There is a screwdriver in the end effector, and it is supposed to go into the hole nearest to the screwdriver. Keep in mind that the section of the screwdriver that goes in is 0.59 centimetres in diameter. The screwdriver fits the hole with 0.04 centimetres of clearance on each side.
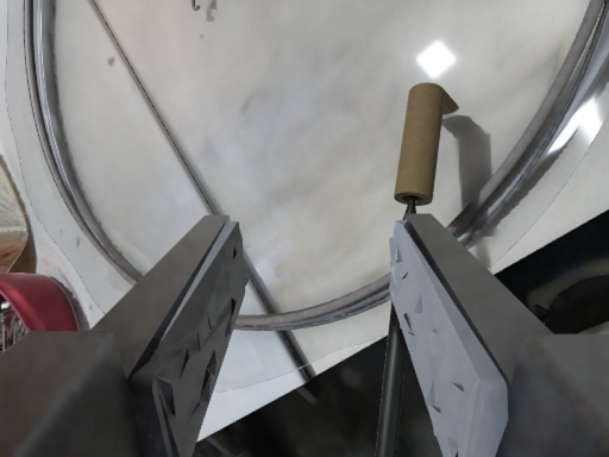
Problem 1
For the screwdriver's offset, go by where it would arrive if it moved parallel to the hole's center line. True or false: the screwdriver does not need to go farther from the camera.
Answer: False
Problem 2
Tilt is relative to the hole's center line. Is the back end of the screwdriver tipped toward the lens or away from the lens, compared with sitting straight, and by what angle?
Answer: Away from the lens, 8.3°
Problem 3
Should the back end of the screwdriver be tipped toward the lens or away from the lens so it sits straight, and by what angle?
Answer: Toward the lens, 8.3°
